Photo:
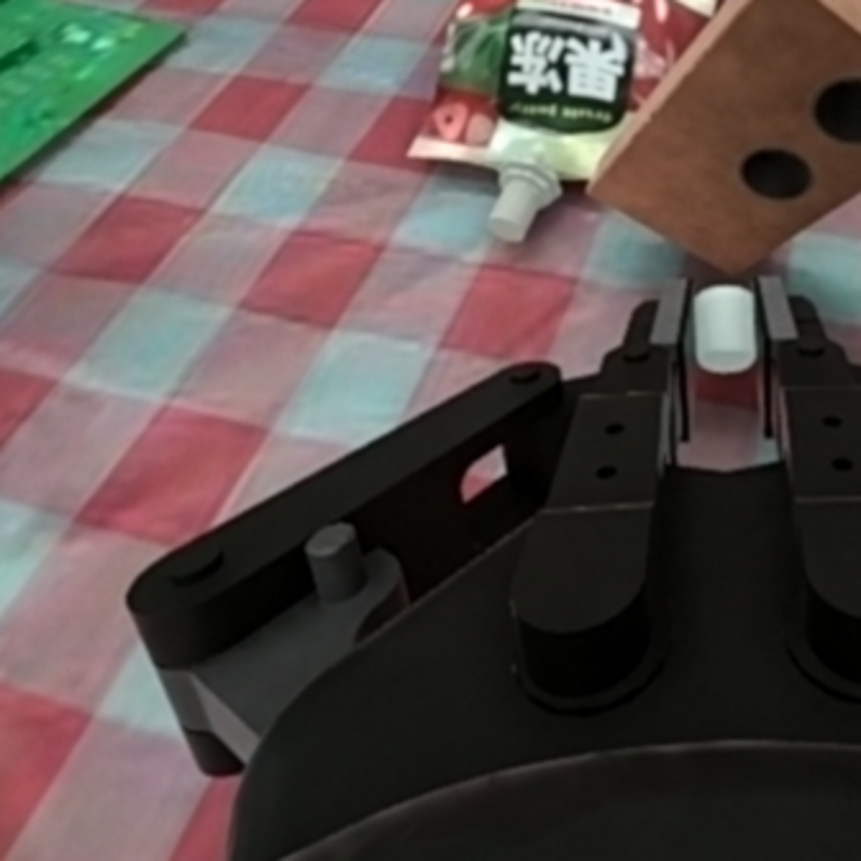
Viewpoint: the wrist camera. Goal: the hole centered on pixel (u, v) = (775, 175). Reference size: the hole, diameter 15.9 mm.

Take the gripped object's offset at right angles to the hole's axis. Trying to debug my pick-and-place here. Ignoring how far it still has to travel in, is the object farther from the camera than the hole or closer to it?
Farther
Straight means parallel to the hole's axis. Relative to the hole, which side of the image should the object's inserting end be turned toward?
Right
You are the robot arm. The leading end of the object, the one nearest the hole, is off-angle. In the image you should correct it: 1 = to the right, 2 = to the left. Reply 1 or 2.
1
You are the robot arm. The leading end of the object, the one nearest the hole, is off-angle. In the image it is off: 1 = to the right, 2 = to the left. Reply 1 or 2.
2
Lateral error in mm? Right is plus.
-5.0 mm
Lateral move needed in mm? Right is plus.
5.0 mm
